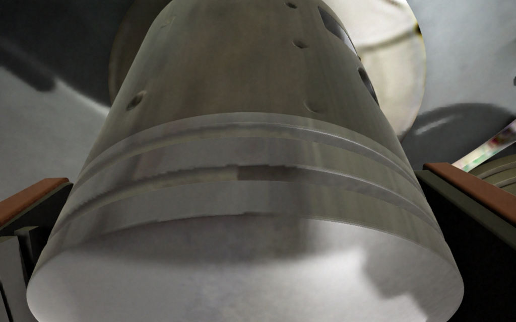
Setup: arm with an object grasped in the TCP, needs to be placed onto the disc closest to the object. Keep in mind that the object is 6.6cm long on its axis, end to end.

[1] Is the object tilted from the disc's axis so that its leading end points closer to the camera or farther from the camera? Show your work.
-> Leading end at (248, 89)
50 mm back along its center line: (249, 262)
If it were straight, that would be at (250, 255)
The difference has a component of 7.4 px farther from the camera
At about 3.21 px/mm, that's 7.4 / 3.21 = 2.3 mm
Its rear end leans asin(2.3 / 50) = 3° that way, so its leading end points closer to the camera
=> closer

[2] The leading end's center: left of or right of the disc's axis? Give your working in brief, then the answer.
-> Leading end at (248, 89), disc at (267, 116)
Gap along the axis ≈ 8.3 mm
Pushed straight on, it lands at (248, 74)
Its miss has a component of 16.7 px left
Scale that way ≈ 3.28 px/mm
Offset = 16.7 / 3.28 = 5.1 mm
=> left

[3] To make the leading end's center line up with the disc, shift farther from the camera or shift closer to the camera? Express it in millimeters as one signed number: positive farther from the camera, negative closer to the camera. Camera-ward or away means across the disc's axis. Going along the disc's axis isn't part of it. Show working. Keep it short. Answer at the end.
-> Leading end at (248, 89), disc at (267, 116)
Gap along the axis ≈ 8.3 mm
Pushed straight on, it lands at (248, 74)
Its miss has a component of 42.4 px closer to the camera
Scale that way ≈ 2.82 px/mm
Offset = 42.4 / 2.82 = 15.0 mm
=> 15.0

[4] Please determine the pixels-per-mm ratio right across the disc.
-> 3.1

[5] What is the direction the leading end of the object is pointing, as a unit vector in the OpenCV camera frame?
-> [-0.02, -0.72, 0.69]

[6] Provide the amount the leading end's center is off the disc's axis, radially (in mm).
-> 15.9
